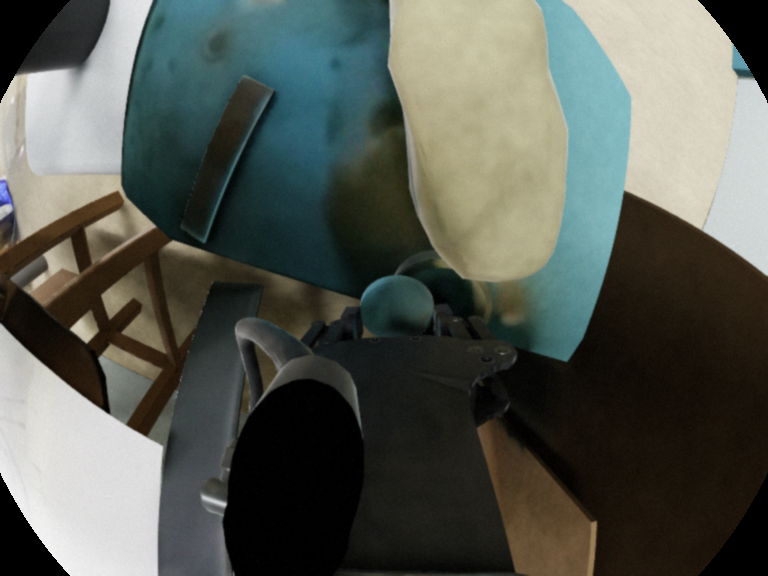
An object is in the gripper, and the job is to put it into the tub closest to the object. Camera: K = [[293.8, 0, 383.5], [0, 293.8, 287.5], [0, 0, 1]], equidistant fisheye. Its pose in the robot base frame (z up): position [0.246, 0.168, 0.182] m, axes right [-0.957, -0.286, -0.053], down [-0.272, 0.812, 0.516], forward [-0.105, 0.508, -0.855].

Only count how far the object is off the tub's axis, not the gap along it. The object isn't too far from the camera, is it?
No, it isn't.
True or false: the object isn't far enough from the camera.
True
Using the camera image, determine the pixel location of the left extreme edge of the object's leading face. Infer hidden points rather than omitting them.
[362, 307]
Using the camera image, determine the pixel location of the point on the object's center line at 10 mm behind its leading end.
[397, 314]
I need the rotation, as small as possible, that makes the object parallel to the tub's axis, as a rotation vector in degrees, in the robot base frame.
[2, 2, 0]
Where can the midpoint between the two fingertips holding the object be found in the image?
[397, 317]
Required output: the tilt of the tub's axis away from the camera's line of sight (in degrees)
36
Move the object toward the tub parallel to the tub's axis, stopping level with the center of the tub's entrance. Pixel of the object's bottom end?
[397, 300]
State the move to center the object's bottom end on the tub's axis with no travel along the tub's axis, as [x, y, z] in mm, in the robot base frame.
[-27.0, 0.5, 0.0]
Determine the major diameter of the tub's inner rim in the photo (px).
99
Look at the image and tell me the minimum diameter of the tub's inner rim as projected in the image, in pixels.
80
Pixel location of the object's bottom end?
[397, 304]
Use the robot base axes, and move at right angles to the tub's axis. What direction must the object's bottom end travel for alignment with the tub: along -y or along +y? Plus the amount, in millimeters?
0.5 mm +y
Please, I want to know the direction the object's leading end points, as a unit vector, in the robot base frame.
[0.03, -0.04, -1.00]
